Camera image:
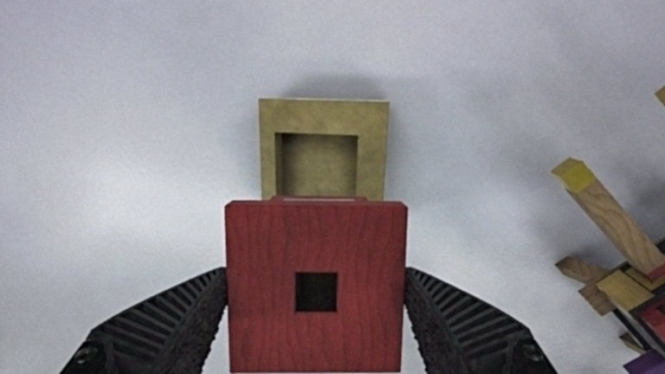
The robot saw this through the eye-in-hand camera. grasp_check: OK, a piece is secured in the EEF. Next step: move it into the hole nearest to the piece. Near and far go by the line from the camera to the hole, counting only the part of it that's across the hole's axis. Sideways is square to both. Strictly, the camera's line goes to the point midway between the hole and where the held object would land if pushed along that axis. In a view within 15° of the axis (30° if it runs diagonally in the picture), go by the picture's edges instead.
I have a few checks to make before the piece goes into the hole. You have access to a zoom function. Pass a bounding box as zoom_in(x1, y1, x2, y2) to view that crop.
zoom_in(210, 70, 500, 360)
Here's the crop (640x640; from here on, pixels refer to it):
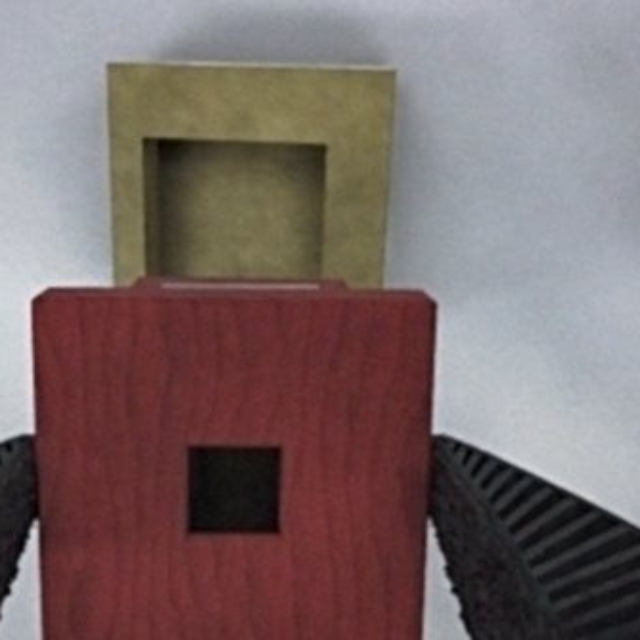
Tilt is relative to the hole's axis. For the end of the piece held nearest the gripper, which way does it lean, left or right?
right
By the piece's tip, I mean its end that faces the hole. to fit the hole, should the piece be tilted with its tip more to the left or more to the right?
right
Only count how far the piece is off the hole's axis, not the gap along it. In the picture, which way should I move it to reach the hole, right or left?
left
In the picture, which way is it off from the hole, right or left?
right
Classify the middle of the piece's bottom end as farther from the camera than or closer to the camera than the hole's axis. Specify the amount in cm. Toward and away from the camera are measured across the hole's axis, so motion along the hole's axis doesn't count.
Farther, 2.26 cm
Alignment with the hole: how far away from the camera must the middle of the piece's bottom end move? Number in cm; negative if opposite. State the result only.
-2.26
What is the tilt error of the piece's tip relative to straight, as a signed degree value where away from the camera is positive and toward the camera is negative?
+10°
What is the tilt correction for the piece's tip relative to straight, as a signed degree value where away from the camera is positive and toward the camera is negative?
-10°
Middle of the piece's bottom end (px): (240,377)
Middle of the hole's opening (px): (232,231)
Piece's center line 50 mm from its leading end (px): (236,452)
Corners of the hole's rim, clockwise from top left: (141,136), (327,143), (319,322), (145,311)
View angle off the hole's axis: 16°
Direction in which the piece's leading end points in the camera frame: [-0.02, -0.14, 0.99]
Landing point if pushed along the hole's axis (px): (261,324)
